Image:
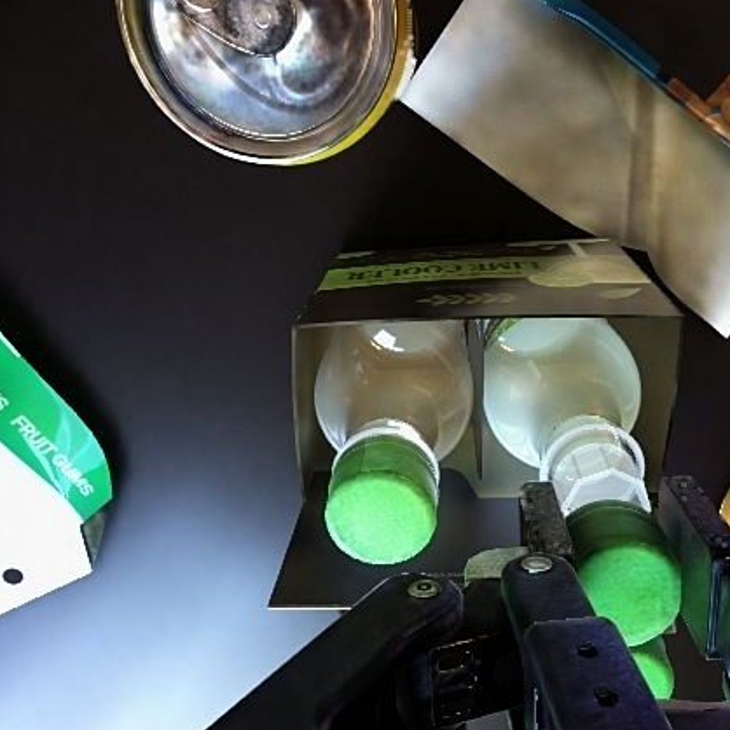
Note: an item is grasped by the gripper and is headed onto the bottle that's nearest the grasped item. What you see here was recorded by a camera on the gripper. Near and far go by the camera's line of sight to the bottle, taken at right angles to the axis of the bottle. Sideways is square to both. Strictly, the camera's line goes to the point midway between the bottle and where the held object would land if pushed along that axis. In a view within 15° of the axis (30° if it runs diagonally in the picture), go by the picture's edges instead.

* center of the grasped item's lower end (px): (606, 553)
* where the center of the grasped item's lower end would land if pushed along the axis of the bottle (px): (595, 522)

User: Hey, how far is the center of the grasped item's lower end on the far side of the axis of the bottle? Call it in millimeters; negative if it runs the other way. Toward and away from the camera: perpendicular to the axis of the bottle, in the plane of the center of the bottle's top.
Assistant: 2.6

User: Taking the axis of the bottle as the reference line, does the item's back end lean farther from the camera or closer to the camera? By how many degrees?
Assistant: closer, 7°

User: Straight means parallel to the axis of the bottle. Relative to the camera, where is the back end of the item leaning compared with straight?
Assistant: Toward the camera
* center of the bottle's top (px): (606, 508)
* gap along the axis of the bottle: 13.0 mm

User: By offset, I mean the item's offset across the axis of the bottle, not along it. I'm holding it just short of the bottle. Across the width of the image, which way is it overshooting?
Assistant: To the left.
